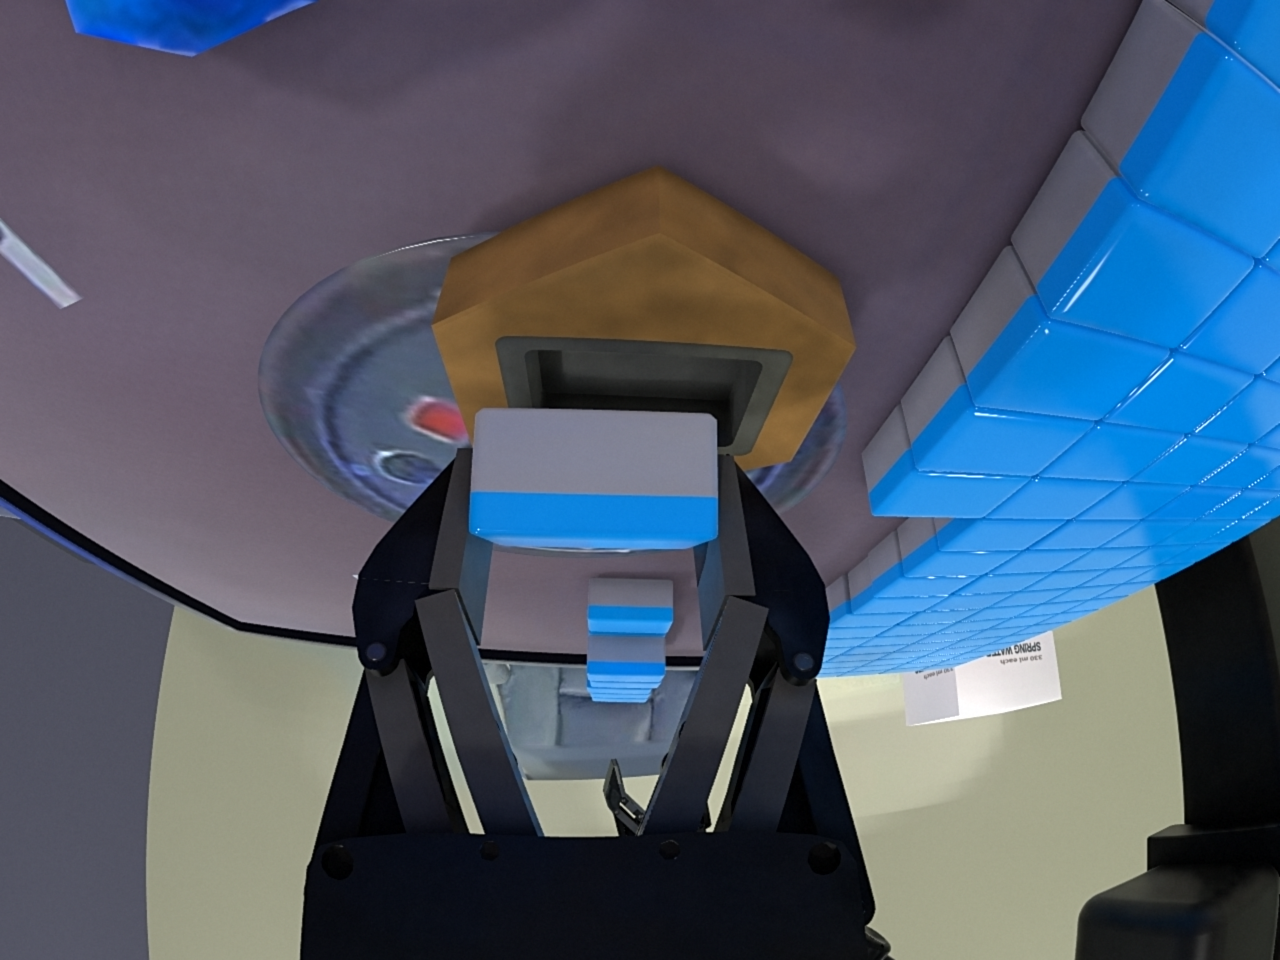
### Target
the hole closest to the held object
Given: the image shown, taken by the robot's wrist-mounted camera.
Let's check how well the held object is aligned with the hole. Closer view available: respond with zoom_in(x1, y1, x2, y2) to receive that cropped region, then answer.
zoom_in(170, 190, 800, 820)
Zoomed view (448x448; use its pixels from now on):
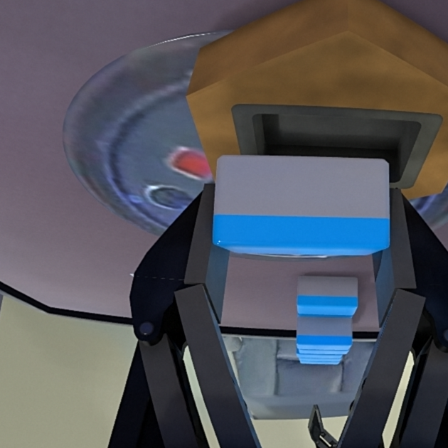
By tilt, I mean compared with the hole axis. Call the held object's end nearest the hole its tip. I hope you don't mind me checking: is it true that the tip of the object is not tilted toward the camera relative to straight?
No
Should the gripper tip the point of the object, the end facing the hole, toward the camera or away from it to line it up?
Away from it
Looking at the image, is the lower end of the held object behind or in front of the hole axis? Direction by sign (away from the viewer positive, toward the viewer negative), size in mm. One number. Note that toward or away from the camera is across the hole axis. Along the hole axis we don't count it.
-5.6
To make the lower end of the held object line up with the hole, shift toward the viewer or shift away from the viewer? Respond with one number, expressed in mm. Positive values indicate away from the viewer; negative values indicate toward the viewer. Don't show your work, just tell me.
+5.6
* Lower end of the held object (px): (302, 170)
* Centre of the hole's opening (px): (334, 151)
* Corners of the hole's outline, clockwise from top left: (251, 113), (423, 121), (399, 183), (261, 177)
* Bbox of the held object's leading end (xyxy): [216, 153, 390, 184]
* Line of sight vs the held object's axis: 76°
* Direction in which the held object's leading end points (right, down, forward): [0.01, -0.99, 0.17]
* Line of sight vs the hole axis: 56°
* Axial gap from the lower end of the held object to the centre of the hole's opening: 11.8 mm
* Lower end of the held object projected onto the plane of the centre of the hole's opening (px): (304, 141)
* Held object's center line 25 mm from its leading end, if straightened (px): (299, 241)
